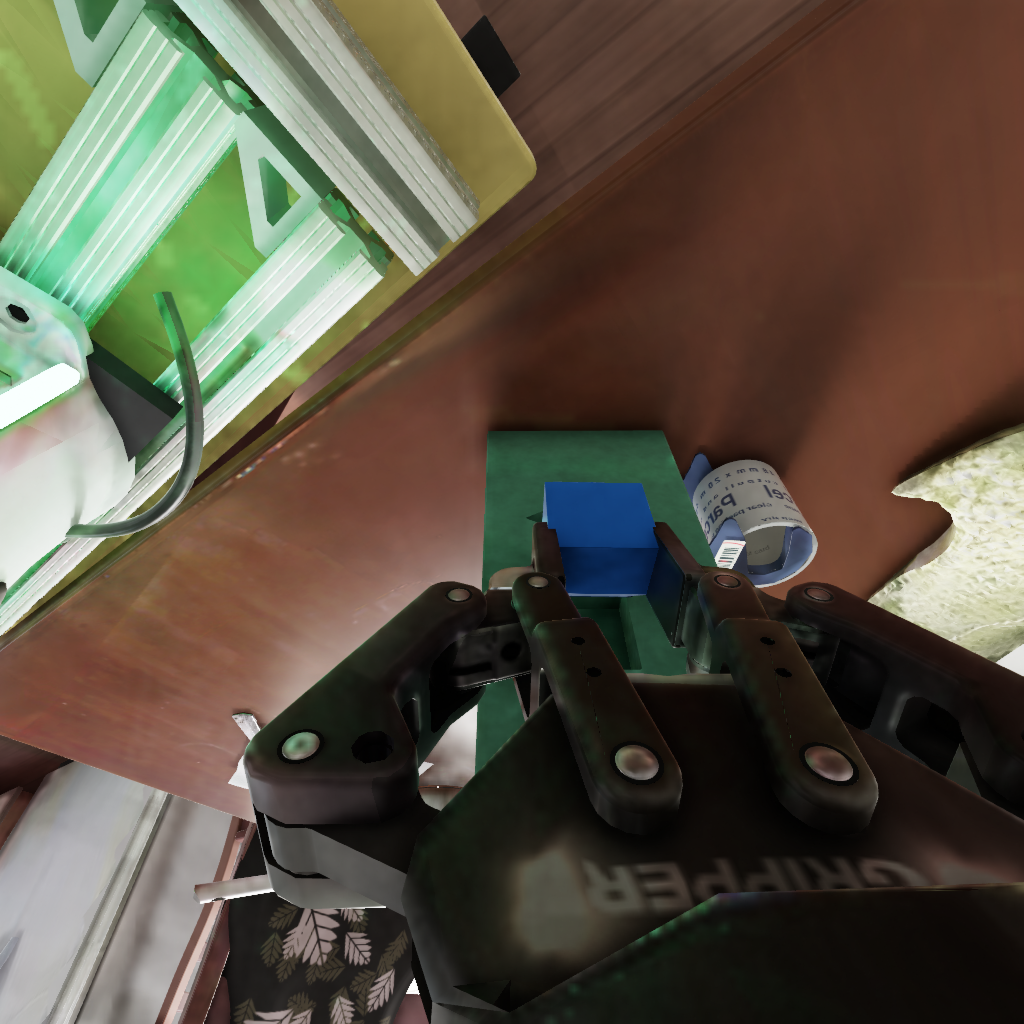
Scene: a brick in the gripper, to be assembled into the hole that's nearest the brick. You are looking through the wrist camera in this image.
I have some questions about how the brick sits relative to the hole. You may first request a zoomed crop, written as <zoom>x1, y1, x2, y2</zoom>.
<zoom>470, 470, 700, 700</zoom>
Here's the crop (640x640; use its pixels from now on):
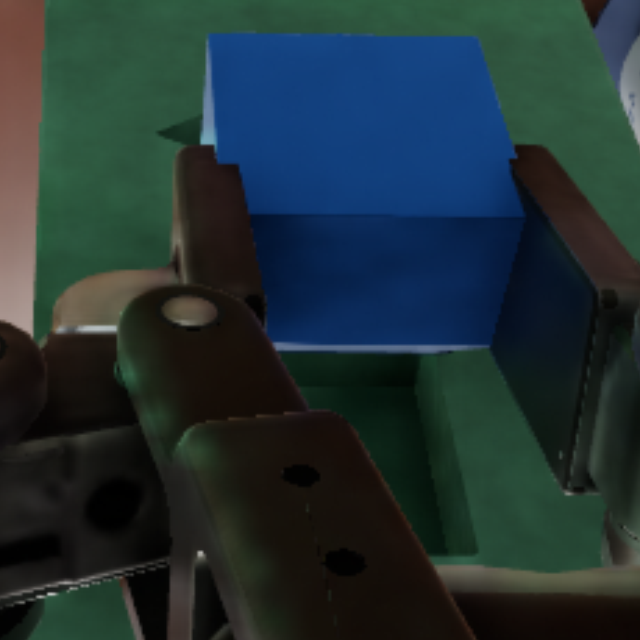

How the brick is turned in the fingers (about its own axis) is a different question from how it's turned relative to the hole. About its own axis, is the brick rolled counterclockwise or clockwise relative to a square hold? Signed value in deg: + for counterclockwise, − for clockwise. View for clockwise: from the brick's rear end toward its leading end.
-1

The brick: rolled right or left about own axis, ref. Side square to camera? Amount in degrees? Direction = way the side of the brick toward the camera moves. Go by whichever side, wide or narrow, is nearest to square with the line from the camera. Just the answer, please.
12° right

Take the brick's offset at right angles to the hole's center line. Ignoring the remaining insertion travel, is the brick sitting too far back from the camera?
Yes.

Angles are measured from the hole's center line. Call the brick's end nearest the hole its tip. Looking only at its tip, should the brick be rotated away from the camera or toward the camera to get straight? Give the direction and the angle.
Away from the camera, 3°

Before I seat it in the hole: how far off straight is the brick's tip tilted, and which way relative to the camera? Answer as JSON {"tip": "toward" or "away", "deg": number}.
{"tip": "toward", "deg": 3}

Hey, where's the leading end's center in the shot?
(336, 273)

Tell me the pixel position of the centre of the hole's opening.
(310, 431)

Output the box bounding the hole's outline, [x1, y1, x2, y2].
[162, 321, 479, 558]

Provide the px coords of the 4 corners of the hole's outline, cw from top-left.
(162, 323), (427, 321), (479, 555), (173, 558)

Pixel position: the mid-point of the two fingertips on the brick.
(349, 215)

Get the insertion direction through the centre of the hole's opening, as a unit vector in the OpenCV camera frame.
[0.00, 0.75, 0.66]

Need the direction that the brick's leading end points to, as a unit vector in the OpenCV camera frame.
[-0.01, 0.78, 0.62]

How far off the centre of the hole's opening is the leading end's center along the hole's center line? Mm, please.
26.3 mm

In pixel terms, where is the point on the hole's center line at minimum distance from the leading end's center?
(329, 295)

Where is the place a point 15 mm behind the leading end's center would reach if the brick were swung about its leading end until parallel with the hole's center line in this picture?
(350, 183)

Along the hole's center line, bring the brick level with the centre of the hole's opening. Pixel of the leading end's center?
(316, 408)
